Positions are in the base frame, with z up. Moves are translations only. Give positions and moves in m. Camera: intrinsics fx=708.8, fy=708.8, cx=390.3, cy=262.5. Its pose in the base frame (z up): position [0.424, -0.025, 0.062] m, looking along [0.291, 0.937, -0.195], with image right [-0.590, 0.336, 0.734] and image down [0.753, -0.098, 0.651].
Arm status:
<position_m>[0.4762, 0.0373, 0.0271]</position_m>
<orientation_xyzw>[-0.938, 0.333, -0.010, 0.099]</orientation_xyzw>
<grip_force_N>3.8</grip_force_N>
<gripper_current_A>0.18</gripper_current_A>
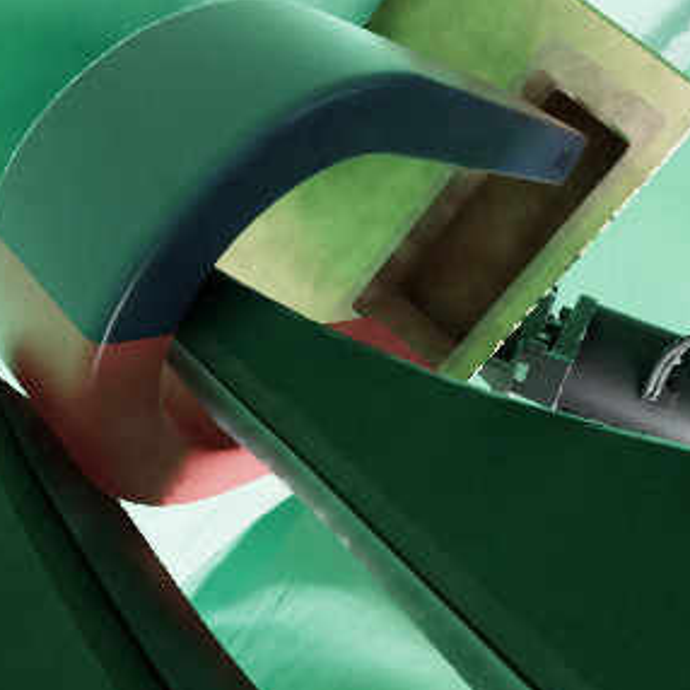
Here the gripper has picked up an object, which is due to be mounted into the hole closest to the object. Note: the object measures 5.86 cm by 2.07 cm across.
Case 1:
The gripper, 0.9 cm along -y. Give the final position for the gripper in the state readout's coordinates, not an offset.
[0.4762, 0.0283, 0.0271]
